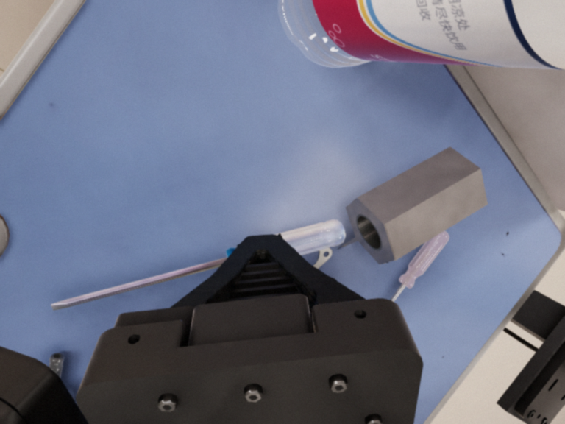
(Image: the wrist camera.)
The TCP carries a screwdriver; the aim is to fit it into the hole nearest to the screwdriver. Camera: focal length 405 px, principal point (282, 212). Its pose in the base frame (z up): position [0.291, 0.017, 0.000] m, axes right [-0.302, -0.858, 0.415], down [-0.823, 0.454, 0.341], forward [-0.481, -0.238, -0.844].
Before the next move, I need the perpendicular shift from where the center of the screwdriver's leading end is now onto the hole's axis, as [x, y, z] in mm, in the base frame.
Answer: [-3.1, 0.0, 7.2]
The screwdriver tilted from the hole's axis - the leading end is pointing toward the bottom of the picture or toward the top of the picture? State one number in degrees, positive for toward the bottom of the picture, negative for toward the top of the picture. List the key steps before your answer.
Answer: Leading end at (343, 230)
50 mm back along its center line: (240, 257)
If it were straight, that would be at (250, 282)
The difference has a component of 26.8 px toward the top of the picture
At about 2.26 px/mm, that's 26.8 / 2.26 = 11.9 mm
Its back end leans asin(11.9 / 50) = 14° that way, so its leading end points toward the bottom of the picture
Final answer: 14
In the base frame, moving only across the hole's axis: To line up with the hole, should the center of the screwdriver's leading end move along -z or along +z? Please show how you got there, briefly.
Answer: Move toward the bottom of the picture ≈ 6.8 mm, along [-0.79, 0.00, 0.61]
Move to the far side ≈ -3.8 mm, along [-0.61, 0.00, -0.79]
z: 6.8 × 0.61 + -3.8 × -0.79 = 7.2 mm
Final answer: +z
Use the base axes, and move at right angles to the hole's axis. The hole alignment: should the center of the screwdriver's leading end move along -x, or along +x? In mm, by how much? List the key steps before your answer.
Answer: Move toward the bottom of the picture ≈ 6.8 mm, along [-0.79, 0.00, 0.61]
Move to the far side ≈ -3.8 mm, along [-0.61, 0.00, -0.79]
x: 6.8 × -0.79 + -3.8 × -0.61 = -3.1 mm
Final answer: 3.1 mm -x
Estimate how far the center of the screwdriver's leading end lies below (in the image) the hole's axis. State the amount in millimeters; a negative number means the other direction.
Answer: -6.8
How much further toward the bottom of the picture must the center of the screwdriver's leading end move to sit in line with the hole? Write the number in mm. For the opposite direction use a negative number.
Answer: 6.8
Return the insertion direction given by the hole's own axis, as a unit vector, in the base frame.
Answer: [0.00, -1.00, 0.00]
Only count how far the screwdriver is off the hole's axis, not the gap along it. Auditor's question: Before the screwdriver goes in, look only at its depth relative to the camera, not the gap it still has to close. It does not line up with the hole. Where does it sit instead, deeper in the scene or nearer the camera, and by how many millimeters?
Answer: Deeper in the scene, 3.8 mm
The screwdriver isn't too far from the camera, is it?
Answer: Yes, it is.
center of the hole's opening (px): (368, 232)
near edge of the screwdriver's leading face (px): (346, 228)
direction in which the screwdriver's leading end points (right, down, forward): [0.95, -0.23, 0.22]
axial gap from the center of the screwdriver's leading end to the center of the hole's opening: 8.9 mm
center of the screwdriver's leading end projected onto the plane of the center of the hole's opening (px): (358, 221)
